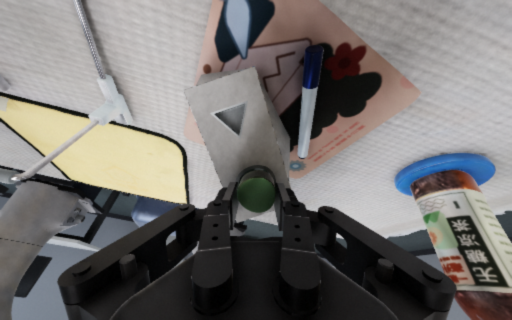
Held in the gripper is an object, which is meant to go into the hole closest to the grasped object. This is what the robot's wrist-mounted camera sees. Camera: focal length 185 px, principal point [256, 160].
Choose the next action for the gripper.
Tilt the object's rear end 6° right, pivoting on its leading end. Shift the object 1 mm left and 2 mm farther from the camera. Then push it straight in.
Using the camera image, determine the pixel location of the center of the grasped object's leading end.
[257, 186]
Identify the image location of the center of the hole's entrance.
[256, 184]
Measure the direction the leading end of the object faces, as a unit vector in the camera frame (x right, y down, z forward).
[0.01, -0.26, 0.96]
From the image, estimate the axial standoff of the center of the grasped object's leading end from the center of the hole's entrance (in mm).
7
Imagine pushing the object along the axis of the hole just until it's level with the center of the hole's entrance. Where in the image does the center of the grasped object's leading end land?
[256, 182]
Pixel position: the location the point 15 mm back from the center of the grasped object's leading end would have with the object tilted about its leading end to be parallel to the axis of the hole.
[259, 193]
